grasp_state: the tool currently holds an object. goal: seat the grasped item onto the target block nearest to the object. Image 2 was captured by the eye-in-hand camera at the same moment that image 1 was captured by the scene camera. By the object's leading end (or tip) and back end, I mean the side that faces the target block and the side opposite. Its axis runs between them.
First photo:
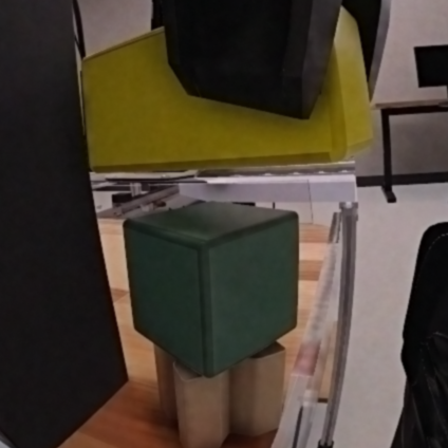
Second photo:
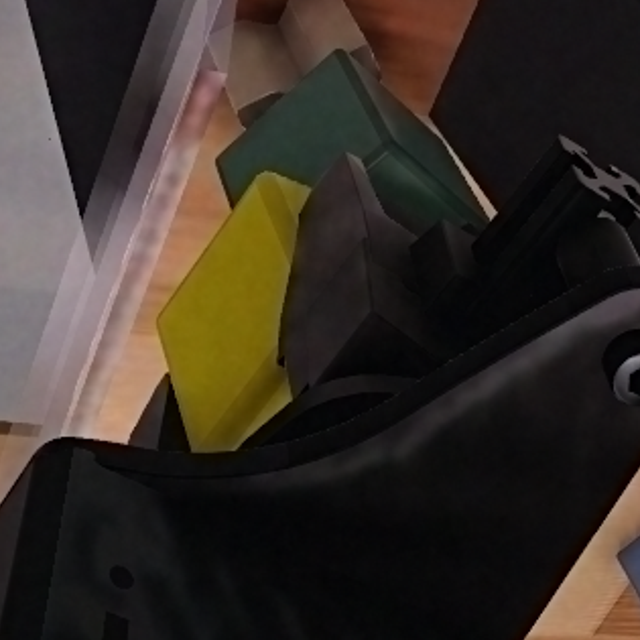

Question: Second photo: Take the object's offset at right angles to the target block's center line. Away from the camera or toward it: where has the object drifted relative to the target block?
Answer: Toward it

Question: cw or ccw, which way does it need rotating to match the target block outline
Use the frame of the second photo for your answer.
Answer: cw

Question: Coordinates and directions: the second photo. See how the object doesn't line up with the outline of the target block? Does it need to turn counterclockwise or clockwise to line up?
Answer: clockwise

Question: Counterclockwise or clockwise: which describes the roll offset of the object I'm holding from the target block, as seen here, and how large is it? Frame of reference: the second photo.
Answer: Counterclockwise, 14°.

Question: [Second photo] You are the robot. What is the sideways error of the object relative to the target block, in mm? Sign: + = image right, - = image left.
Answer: -4 mm
